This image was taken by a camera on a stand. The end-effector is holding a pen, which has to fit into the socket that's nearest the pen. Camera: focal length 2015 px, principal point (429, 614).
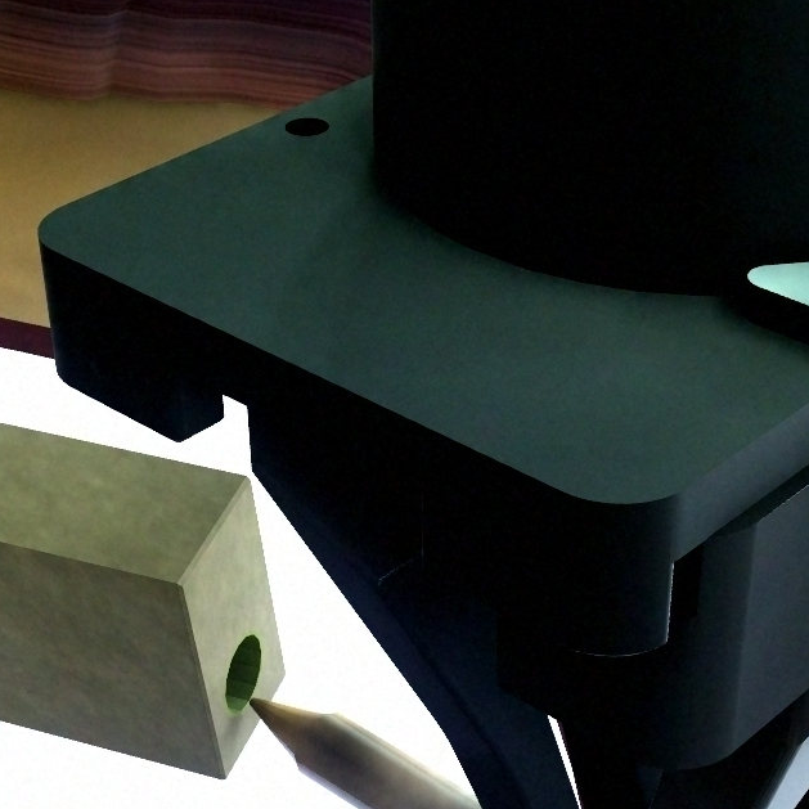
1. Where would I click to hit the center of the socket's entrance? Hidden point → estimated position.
(243, 674)
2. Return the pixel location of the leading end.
(252, 701)
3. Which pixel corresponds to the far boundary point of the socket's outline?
(258, 677)
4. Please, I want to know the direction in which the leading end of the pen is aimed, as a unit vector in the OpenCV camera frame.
[-0.74, -0.41, 0.53]
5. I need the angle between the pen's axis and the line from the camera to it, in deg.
55 degrees
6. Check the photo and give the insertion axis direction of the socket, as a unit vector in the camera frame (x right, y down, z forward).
[-0.93, -0.22, 0.30]
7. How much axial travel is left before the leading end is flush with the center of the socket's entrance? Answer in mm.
1.2 mm
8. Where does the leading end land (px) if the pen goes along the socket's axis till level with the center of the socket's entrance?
(244, 699)
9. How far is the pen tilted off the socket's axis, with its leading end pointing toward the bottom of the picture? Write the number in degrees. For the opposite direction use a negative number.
-14
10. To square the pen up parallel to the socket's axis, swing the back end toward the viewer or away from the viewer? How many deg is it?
Away, 15 degrees
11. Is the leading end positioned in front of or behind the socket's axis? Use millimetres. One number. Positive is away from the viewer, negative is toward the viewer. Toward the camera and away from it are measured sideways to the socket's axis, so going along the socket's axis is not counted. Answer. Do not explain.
2.6
